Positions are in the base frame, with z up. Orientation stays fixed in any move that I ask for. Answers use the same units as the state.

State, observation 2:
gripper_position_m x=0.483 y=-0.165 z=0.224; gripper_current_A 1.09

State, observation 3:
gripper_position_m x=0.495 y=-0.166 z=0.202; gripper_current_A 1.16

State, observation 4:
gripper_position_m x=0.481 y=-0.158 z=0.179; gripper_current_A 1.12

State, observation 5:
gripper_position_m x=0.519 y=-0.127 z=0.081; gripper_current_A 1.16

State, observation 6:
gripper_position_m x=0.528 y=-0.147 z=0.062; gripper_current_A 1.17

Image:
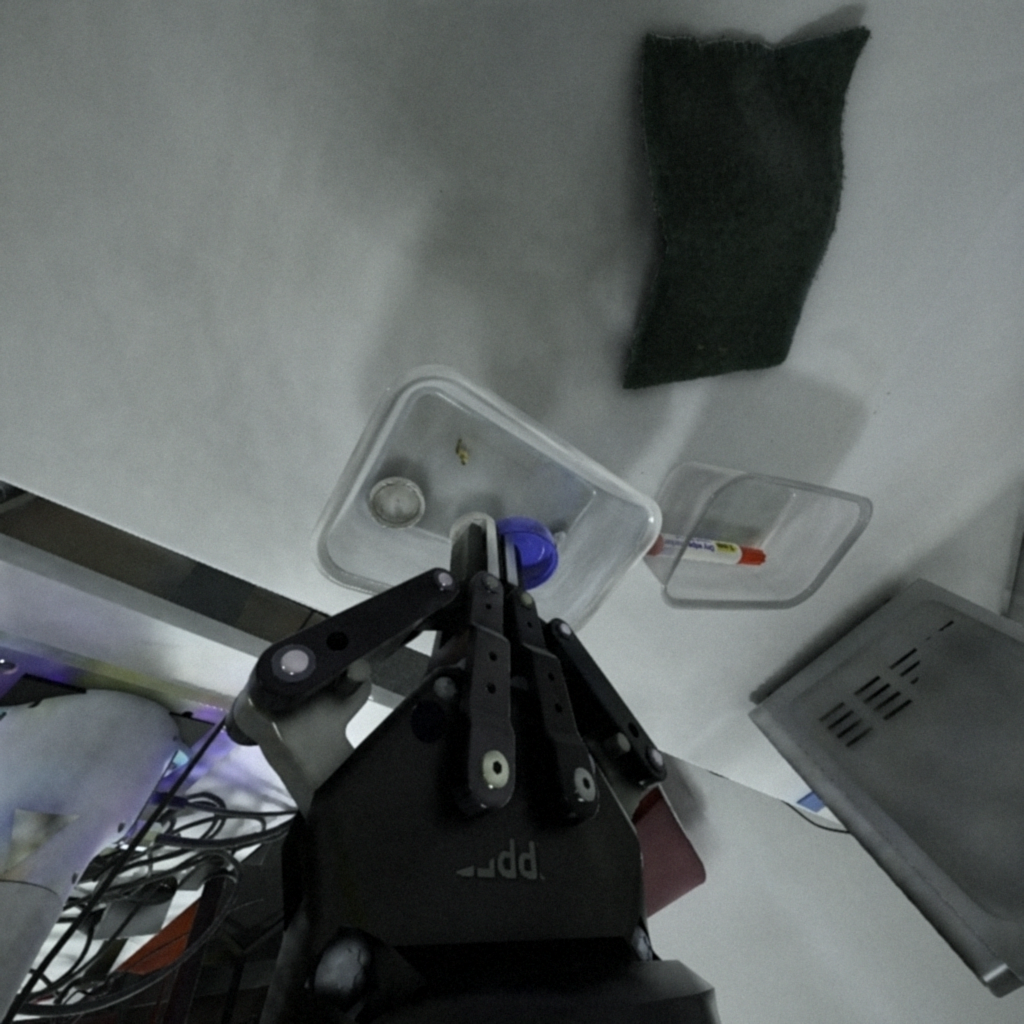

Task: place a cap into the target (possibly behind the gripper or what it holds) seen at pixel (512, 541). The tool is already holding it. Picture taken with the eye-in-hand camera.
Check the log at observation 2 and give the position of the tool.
x=0.483 y=-0.165 z=0.224
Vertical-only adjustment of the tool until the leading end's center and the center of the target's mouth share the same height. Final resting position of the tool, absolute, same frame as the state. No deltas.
x=0.528 y=-0.147 z=0.054
